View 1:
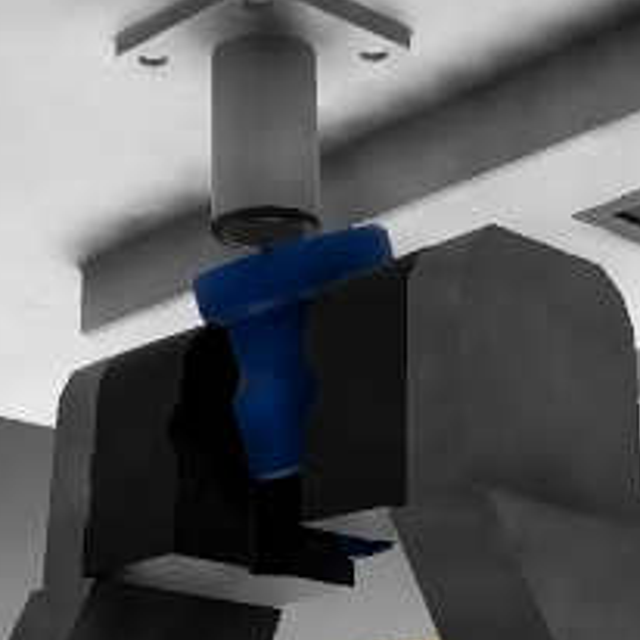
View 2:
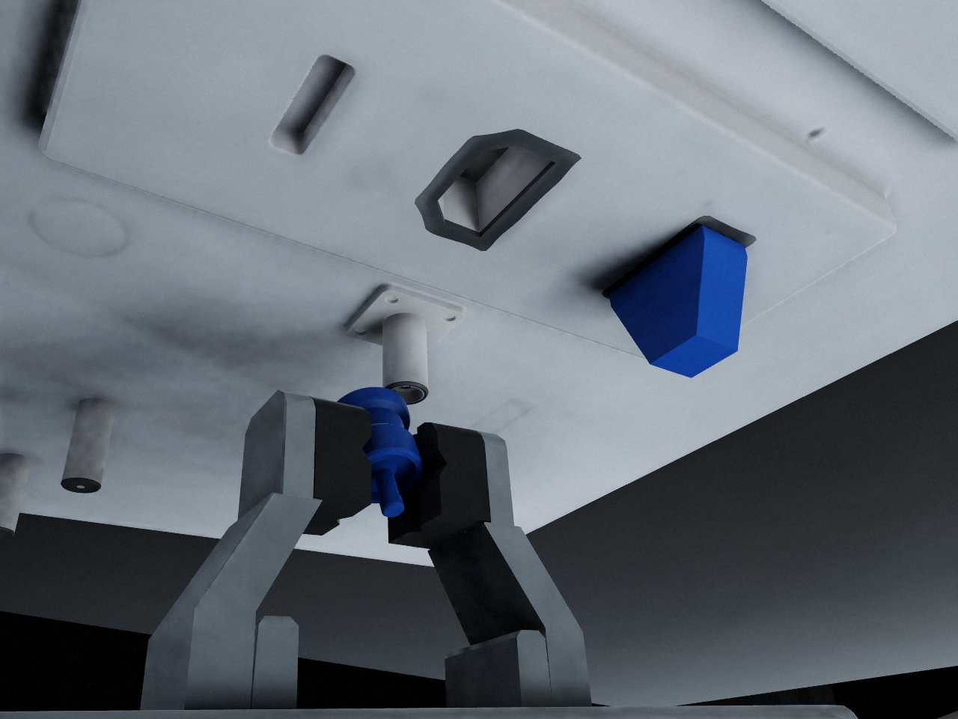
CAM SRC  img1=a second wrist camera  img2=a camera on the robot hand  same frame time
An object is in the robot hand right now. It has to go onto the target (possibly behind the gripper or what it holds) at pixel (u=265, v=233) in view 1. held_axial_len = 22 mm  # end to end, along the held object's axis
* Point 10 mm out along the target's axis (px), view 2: x=406, y=445
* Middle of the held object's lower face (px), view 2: x=367, y=415
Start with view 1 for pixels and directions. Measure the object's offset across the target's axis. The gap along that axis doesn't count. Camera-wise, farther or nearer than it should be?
Nearer
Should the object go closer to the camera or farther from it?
Farther
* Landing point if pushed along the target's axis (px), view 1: x=287, y=199
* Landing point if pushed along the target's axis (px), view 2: x=367, y=395
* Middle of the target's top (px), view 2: x=405, y=395
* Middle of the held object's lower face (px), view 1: x=288, y=251
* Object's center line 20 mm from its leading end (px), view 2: x=390, y=500
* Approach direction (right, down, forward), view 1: [-0.05, -0.90, 0.43]
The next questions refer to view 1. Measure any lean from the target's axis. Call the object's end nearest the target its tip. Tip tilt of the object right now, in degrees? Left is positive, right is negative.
+15°
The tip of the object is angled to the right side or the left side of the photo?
It is angled to the left side.
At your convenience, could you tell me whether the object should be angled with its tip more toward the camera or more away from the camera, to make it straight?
Away
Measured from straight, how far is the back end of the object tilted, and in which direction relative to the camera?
17°, away from the camera
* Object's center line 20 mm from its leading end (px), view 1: x=364, y=523
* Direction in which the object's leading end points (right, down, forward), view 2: [-0.29, -0.64, 0.72]
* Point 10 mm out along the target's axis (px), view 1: x=267, y=360
